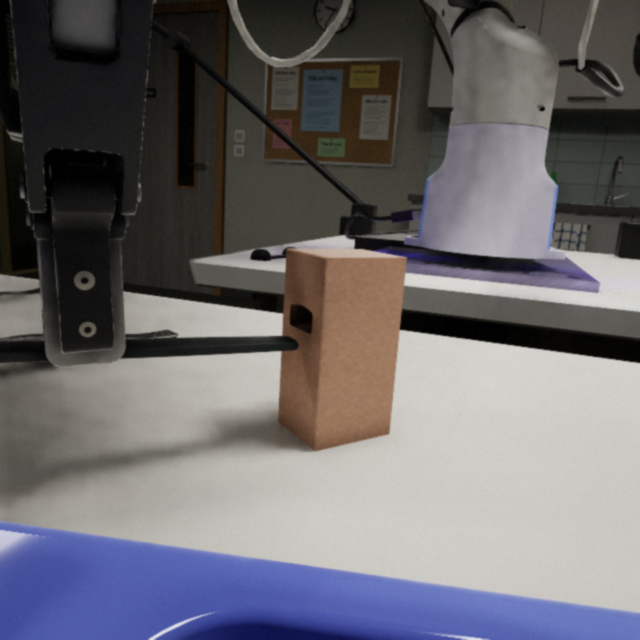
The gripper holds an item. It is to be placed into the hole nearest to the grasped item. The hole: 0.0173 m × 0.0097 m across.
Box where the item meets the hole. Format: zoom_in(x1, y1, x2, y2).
zoom_in(180, 240, 340, 400)
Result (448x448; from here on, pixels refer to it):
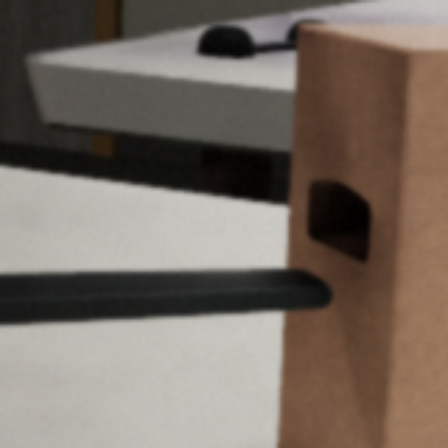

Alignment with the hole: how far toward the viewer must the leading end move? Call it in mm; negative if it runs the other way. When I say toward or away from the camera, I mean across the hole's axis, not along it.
-1.1

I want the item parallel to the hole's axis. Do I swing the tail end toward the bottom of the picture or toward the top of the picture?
Down

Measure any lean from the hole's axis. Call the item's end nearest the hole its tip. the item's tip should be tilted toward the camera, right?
no
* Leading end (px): x=321, y=287
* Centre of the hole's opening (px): x=338, y=216
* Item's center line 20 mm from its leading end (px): x=184, y=290
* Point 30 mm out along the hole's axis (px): x=138, y=231
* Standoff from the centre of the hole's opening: 4.3 mm
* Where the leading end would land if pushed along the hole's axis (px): x=348, y=284
